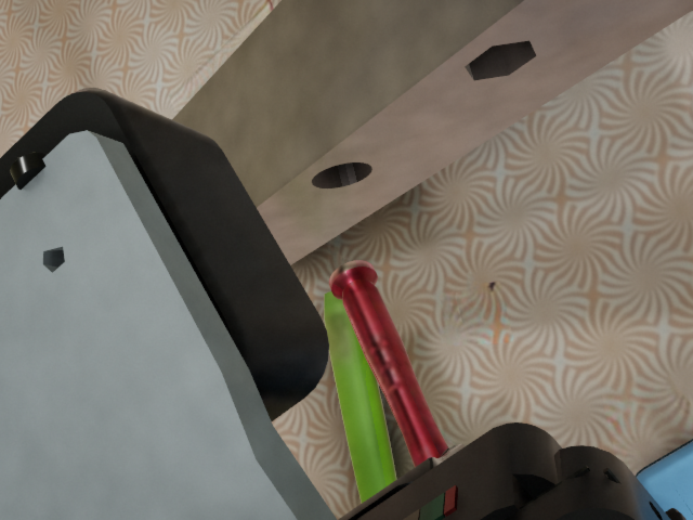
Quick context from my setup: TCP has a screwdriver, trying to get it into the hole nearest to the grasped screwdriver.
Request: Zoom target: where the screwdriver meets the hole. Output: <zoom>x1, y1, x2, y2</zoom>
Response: <zoom>220, 130, 590, 500</zoom>
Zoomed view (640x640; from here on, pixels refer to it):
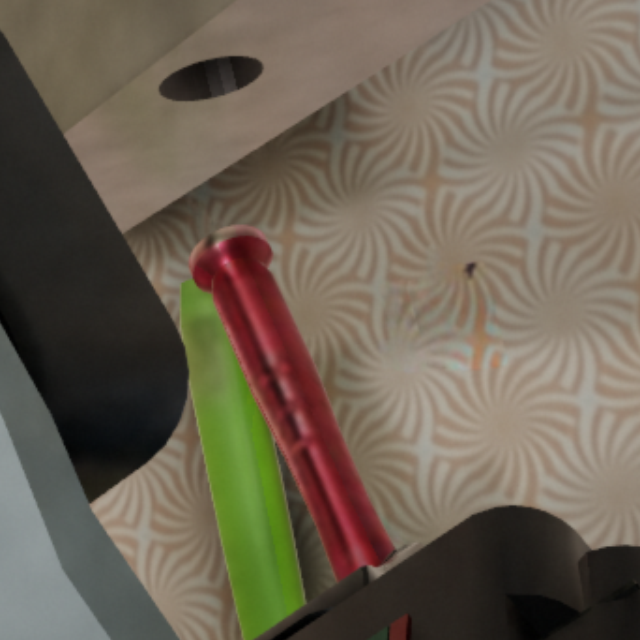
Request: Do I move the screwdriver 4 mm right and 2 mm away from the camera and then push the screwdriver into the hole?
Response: Not yet. Swing the screwdriver's rear end 8.4 degrees left and 25.5 degrees away from the camera, pivoting on its leading end. Then make that move, and push it straight in.
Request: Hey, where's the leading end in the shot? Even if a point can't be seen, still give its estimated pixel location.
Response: (226, 250)
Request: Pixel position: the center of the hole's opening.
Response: (211, 79)
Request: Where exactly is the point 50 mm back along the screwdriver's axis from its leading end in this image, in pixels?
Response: (338, 504)
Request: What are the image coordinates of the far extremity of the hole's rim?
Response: (215, 97)
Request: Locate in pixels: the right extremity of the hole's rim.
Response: (263, 66)
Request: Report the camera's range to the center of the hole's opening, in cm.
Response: 24.3 cm
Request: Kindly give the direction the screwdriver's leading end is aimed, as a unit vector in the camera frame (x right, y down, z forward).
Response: [-0.31, -0.70, 0.65]
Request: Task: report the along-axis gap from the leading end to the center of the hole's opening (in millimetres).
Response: 30 mm
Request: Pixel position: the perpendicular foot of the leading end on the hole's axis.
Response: (251, 246)
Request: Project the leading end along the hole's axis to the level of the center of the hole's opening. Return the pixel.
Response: (186, 81)
